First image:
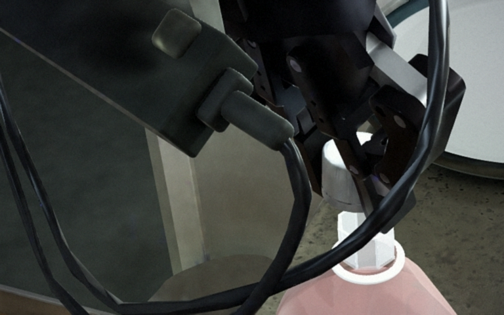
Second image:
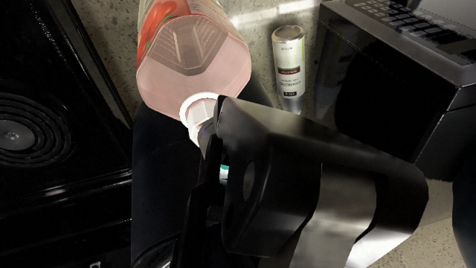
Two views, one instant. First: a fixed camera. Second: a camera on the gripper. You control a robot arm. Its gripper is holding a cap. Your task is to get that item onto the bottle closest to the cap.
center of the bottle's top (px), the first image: (365, 220)
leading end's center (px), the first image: (358, 191)
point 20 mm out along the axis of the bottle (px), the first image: (363, 184)
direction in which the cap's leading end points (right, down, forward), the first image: [0.03, 0.83, 0.55]
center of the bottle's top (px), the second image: (210, 133)
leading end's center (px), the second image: (224, 133)
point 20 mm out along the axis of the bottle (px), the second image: (216, 157)
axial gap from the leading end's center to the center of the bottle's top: 8.8 mm
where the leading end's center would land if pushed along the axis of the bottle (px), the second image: (221, 123)
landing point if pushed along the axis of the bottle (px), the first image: (359, 207)

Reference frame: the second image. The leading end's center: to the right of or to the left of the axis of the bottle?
right

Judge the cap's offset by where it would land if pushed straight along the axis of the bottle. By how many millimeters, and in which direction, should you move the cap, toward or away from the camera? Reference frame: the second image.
5.3 mm away from the camera

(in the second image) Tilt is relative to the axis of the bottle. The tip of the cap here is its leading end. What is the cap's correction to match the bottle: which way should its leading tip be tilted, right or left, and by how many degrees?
Right, 5 degrees

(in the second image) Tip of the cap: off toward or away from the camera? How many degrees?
Toward, 3°

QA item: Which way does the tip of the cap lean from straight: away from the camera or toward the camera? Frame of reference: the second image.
The tip leans 3° toward the camera.

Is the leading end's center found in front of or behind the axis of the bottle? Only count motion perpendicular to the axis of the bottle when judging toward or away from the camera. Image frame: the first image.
behind

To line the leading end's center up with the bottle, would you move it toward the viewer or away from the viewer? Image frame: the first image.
toward
